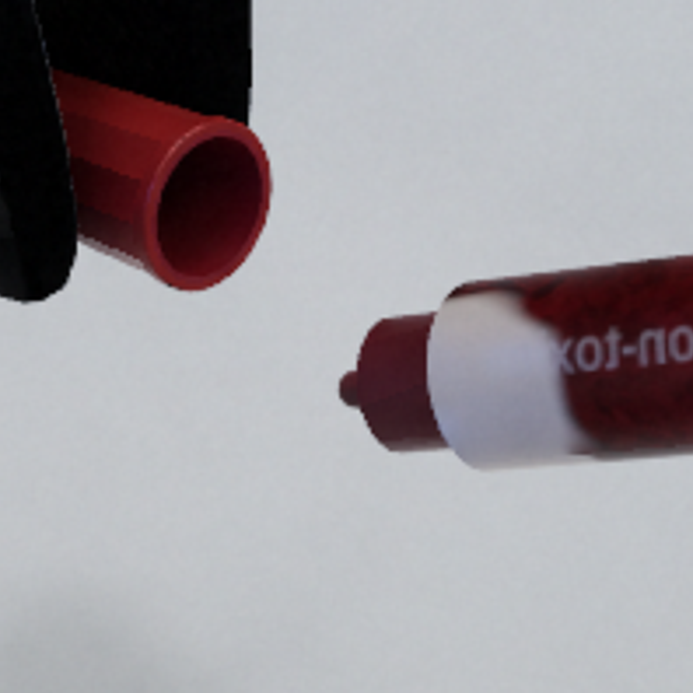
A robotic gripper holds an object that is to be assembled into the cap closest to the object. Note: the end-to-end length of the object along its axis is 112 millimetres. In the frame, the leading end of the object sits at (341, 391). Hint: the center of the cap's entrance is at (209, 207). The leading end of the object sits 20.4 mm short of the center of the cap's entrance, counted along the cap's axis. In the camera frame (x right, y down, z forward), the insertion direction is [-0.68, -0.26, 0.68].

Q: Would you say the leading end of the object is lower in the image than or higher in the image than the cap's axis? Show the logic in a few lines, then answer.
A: Leading end at (341, 391), cap at (209, 207)
Gap along the axis ≈ 20.4 mm
Pushed straight in, it lands at (161, 317)
Its miss has a component of 120.2 px toward the bottom of the picture
Scale that way ≈ 12.31 px/mm
Offset = 120.2 / 12.31 = 9.8 mm
Answer: lower
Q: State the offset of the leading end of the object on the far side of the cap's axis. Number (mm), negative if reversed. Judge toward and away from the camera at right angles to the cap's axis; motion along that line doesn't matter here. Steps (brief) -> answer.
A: Leading end at (341, 391), cap at (209, 207)
Gap along the axis ≈ 20.4 mm
Pushed straight in, it lands at (161, 317)
Its miss has a component of 4.8 px nearer to the camera
Scale that way ≈ 8.33 px/mm
Offset = 4.8 / 8.33 = 0.6 mm
Answer: -0.6
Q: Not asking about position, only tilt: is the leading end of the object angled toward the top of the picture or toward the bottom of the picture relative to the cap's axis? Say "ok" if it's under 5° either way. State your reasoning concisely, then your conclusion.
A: Leading end at (341, 391)
20 mm back along its center line: (558, 368)
If it were straight, that would be at (535, 470)
The difference has a component of 103.1 px toward the top of the picture
At about 13.57 px/mm, that's 103.1 / 13.57 = 7.6 mm
Its rear end leans asin(7.6 / 20) = 22° that way, so its leading end points toward the bottom of the picture
Answer: down
